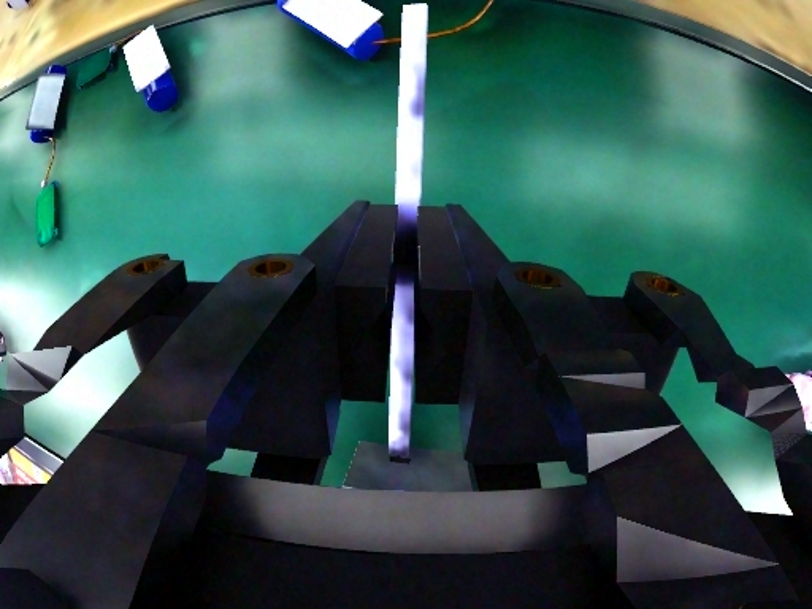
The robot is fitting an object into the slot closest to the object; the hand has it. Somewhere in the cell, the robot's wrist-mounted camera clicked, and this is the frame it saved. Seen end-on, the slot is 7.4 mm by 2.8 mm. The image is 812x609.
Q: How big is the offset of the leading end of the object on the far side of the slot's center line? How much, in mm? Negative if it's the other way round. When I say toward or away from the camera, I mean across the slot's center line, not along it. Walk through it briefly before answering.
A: Leading end at (398, 453), slot at (399, 459)
Gap along the axis ≈ 2.7 mm
Pushed straight in, it lands at (398, 459)
Its miss has a component of 0.5 px away from the camera
Scale that way ≈ 1.96 px/mm
Offset = 0.5 / 1.96 = 0.3 mm
Answer: +0.3

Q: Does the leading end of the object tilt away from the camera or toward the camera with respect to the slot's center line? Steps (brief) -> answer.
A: If it were straight, the object would be seen about 47° from end-on
It's seen about 51° from end-on
Its back end leans 51 - 47 = 4° away from the camera, so its leading end points toward the camera
Answer: toward

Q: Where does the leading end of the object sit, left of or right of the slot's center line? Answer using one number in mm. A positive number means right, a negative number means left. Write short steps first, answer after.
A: Leading end at (398, 453), slot at (399, 459)
Gap along the axis ≈ 2.7 mm
Pushed straight in, it lands at (398, 459)
Its miss has a component of 0.5 px left
Scale that way ≈ 2.9 px/mm
Offset = 0.5 / 2.9 = 0.2 mm
Answer: -0.2

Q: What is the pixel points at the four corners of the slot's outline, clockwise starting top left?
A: (389, 455), (410, 458), (409, 464), (387, 461)

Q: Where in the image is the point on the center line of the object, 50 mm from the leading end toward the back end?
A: (403, 315)

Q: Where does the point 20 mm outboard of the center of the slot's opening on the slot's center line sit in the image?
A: (400, 414)

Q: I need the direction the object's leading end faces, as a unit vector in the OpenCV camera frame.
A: [-0.04, 0.95, 0.30]

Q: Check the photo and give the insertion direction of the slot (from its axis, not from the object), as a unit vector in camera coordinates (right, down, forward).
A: [-0.03, 0.93, 0.37]

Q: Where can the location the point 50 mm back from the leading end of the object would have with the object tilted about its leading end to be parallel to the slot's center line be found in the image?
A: (402, 320)
